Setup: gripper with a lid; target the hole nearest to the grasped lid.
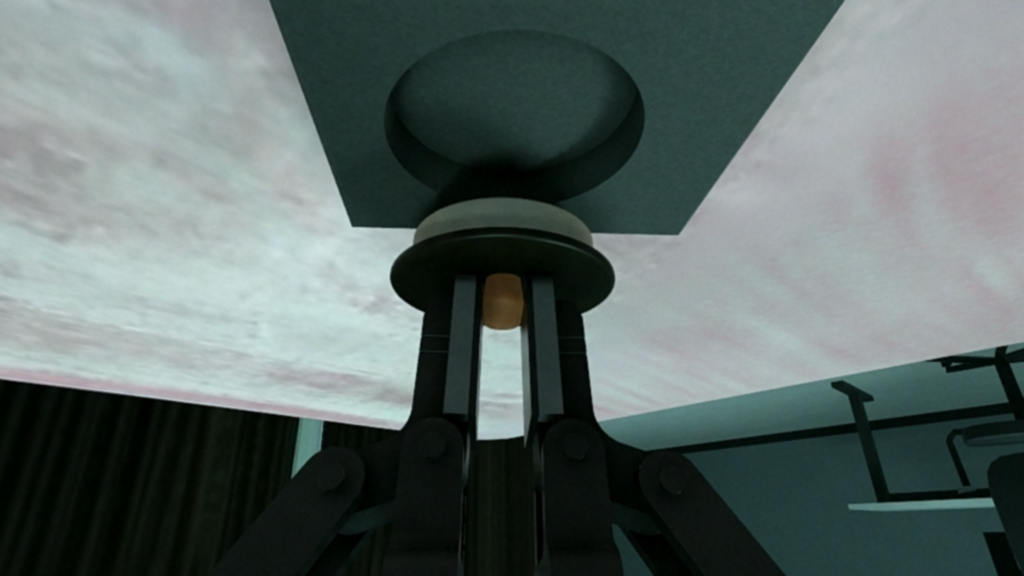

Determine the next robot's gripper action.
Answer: Shift the lid 3 mm right and 29 mm toward the camera. Then guide it straight in.

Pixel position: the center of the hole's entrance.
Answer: (514, 137)

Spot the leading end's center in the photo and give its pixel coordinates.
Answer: (503, 245)

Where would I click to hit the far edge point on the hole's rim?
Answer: (514, 207)

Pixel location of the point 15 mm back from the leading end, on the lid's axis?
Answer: (502, 295)

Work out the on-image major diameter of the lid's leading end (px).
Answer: 179

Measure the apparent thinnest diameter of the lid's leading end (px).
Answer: 86

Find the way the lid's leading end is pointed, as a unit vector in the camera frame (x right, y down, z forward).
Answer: [0.00, -0.92, 0.40]

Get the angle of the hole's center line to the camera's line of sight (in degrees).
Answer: 50

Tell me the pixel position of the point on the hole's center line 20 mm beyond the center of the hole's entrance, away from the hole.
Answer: (516, 208)

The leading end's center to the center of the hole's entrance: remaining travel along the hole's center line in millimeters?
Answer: 13 mm

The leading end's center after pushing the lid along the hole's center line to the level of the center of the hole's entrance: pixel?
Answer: (502, 204)

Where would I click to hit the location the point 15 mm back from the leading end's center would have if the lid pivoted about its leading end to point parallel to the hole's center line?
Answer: (503, 294)
